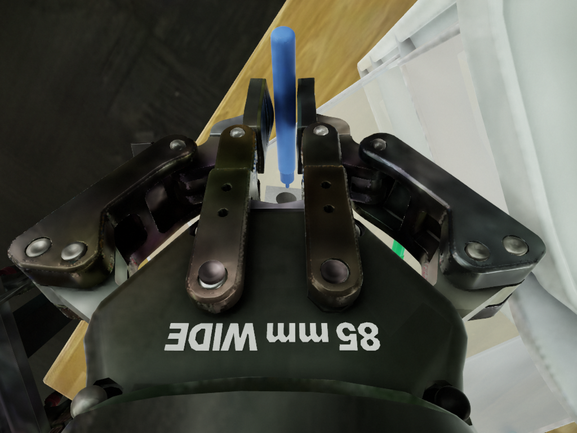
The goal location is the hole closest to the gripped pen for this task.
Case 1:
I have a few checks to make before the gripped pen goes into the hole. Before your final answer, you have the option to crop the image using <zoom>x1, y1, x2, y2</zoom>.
<zoom>230, 140, 330, 240</zoom>
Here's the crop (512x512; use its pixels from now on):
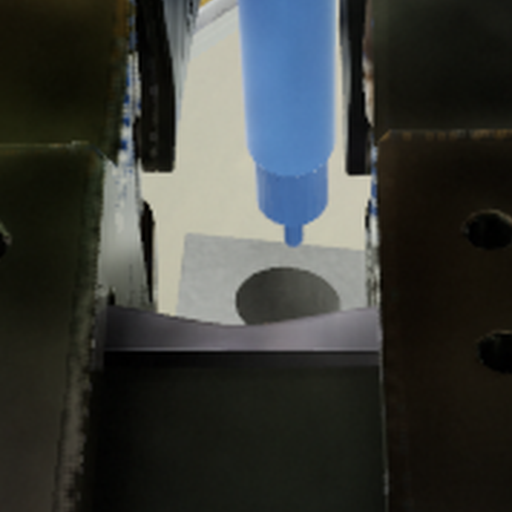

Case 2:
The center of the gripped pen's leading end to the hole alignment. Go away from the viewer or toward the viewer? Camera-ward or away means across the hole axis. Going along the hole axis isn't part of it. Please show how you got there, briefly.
Leading end at (293, 242), hole at (288, 304)
Gap along the axis ≈ 7.2 mm
Pushed straight in, it lands at (288, 287)
Its miss has a component of 16.6 px away from the viewer
Scale that way ≈ 5.93 px/mm
Offset = 16.6 / 5.93 = 2.8 mm
Answer: toward

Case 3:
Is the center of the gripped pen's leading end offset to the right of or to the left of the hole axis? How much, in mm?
left, 0.3 mm

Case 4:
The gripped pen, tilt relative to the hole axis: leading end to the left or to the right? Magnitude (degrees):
right, 5 deg

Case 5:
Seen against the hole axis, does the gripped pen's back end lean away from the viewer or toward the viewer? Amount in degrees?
toward, 15 deg

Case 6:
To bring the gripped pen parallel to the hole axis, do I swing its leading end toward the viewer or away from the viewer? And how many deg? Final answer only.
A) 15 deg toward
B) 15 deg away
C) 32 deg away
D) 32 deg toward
A
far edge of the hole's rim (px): (293, 267)
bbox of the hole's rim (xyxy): [235, 267, 341, 342]
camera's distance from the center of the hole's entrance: 21.1 cm
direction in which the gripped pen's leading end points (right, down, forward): [0.01, 0.47, 0.88]
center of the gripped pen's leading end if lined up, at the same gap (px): (294, 259)
